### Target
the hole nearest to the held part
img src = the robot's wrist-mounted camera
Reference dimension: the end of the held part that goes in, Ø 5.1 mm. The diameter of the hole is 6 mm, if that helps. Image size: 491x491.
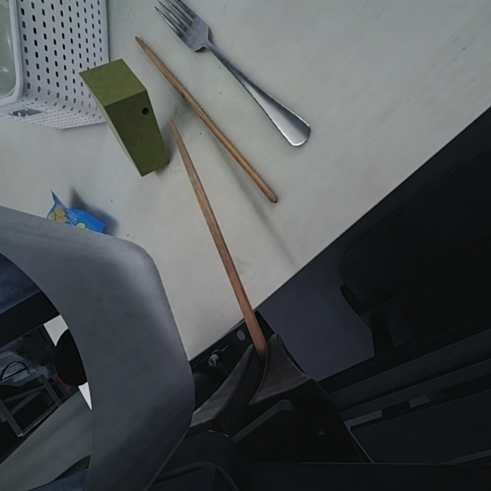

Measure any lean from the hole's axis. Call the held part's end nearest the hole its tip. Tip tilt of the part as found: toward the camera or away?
As found, the tip is tilted 9° away from the camera.
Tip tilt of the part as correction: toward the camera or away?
As correction, the tip should be tilted 9° toward the camera.
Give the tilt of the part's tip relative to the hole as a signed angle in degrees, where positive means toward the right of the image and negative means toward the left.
+13°
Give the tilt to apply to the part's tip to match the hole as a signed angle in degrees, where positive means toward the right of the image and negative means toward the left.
-13°
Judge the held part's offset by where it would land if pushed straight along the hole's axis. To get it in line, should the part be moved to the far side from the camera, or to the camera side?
To the camera side, 3.4 mm.
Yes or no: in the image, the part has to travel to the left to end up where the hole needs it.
Yes
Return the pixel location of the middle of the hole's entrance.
[145, 111]
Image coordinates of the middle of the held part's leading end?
[170, 118]
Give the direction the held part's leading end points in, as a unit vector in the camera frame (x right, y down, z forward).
[-0.38, -0.87, 0.31]
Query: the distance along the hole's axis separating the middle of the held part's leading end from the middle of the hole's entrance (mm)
17.5 mm
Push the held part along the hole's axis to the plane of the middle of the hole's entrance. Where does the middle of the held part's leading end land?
[159, 104]
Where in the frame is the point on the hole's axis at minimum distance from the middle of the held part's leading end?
[156, 125]
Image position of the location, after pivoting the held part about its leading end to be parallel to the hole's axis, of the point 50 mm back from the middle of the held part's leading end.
[204, 161]
